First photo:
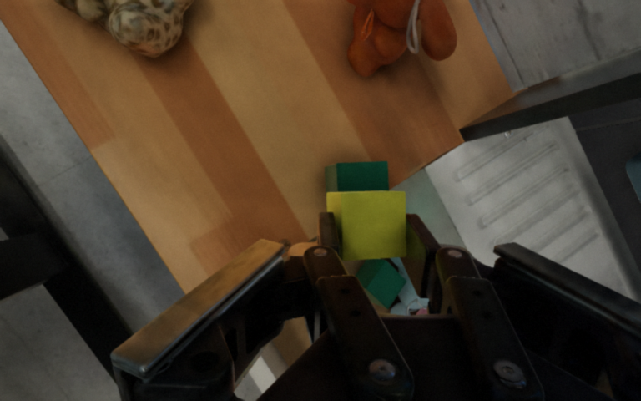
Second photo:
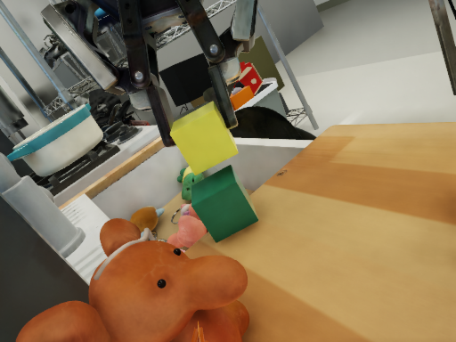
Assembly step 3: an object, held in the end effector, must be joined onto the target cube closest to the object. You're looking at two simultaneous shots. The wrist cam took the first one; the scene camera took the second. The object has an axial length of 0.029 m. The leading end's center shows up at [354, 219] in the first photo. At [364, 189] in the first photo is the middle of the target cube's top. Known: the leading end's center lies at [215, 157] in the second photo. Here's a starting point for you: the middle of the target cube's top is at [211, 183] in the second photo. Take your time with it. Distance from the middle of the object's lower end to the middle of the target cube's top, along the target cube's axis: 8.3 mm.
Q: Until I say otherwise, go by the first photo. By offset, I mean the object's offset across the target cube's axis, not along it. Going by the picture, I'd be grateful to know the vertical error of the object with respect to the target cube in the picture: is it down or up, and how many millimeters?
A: Down, 16.3 mm
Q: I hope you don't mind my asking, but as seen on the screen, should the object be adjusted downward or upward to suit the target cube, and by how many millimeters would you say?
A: Upward, 16.3 mm
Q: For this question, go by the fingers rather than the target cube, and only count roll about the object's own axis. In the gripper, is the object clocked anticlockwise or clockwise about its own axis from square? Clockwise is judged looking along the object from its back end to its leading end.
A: anticlockwise
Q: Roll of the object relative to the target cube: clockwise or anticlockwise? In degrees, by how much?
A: clockwise, 1 degree
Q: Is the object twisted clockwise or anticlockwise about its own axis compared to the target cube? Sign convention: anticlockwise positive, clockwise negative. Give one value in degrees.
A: -1
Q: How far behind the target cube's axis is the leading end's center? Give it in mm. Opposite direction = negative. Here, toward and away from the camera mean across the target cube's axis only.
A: -6.3
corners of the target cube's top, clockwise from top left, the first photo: [336, 162], [388, 160], [390, 214], [339, 218]
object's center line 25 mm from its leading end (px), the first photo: [371, 224]
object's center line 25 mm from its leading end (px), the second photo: [196, 122]
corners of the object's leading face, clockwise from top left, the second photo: [195, 160], [234, 140], [238, 153], [195, 176]
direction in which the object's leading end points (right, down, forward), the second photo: [0.46, 0.82, 0.34]
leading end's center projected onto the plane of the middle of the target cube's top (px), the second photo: [222, 167]
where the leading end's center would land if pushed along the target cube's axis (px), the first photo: [350, 218]
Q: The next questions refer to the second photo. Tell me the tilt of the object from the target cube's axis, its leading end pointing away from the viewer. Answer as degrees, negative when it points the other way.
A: -1
